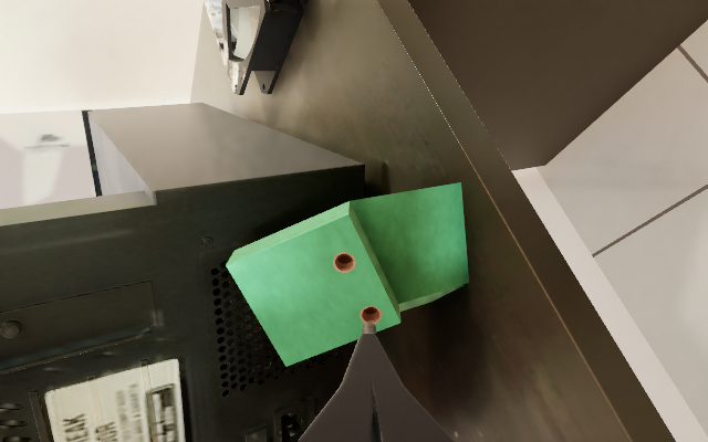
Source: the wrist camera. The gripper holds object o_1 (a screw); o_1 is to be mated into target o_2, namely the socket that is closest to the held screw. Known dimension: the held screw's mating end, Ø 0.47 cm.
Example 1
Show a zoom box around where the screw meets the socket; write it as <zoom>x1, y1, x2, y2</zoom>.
<zoom>300, 240, 420, 360</zoom>
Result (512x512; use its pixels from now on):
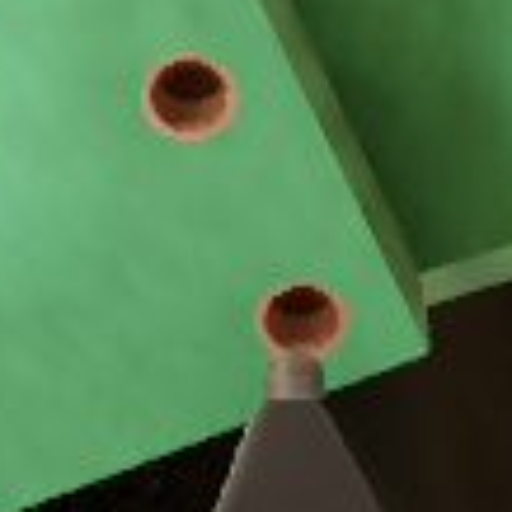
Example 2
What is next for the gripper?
Tilt the screw's tail end 9° to the near side, pivoting on its leading end. Shift the screw 0.8 mm right and 5.8 mm to the far side. Then guide it straight in.
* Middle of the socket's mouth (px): [301, 320]
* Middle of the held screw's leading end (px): [293, 370]
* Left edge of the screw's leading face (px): [262, 371]
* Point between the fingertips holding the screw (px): [287, 463]
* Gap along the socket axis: 17.3 mm
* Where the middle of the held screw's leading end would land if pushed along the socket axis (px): [289, 260]
